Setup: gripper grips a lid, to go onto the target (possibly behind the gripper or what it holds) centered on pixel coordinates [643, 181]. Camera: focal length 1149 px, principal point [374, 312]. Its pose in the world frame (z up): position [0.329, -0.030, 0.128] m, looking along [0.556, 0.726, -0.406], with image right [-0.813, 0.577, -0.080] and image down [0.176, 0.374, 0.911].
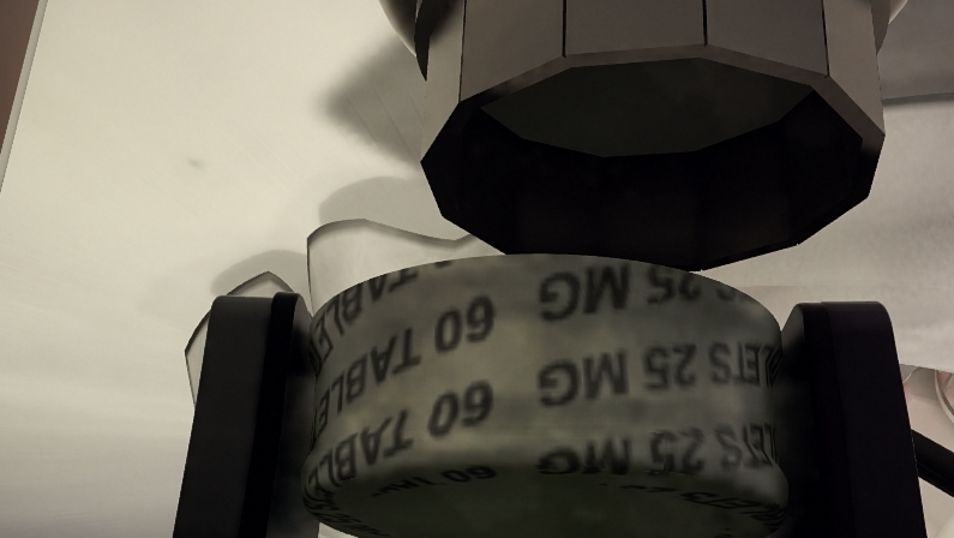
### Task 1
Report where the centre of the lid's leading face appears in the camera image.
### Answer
[538, 349]

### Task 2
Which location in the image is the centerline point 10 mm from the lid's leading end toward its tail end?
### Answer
[537, 463]

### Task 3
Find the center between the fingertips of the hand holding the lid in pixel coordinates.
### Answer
[537, 325]

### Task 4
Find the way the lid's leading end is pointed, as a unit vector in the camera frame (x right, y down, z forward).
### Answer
[0.06, -0.93, 0.36]

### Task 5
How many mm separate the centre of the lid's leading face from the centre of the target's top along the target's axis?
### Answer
8 mm

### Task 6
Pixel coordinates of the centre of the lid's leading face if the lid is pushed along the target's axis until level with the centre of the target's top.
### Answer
[540, 269]

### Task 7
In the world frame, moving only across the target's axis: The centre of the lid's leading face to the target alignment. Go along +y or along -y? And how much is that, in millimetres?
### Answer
10 mm -y

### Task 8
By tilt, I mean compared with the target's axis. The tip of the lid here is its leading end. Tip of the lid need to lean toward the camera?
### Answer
No

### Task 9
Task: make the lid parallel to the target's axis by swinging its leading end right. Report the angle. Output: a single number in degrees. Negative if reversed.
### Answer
1

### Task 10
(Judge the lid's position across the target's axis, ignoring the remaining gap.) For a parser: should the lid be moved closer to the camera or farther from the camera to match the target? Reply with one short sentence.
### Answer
It should be moved closer to the camera.

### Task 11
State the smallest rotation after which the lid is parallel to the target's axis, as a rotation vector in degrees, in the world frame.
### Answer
[3, -1, 0]

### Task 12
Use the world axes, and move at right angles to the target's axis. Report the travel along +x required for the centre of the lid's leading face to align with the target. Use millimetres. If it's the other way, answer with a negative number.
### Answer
-14

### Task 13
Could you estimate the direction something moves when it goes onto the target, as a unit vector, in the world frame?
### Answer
[0.00, 0.00, -1.00]
